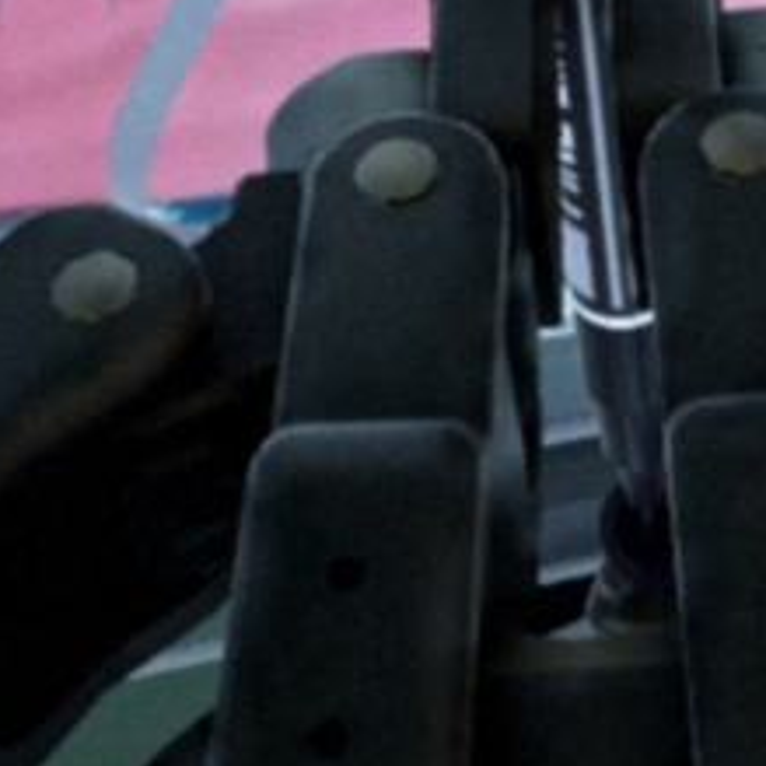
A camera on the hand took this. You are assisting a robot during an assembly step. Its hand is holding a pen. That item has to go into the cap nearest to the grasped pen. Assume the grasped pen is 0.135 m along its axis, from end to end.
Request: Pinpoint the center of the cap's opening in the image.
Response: [653, 524]
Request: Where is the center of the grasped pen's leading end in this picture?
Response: [648, 522]
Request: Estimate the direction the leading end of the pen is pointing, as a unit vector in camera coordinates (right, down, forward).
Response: [0.06, 0.73, 0.68]
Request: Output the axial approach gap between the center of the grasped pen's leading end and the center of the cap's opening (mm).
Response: 0.5 mm
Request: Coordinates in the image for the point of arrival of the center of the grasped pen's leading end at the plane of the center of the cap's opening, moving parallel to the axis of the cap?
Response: [648, 524]
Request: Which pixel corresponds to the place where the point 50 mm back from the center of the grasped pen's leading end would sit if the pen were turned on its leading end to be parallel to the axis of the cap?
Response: [631, 338]
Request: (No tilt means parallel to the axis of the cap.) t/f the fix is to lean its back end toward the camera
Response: true
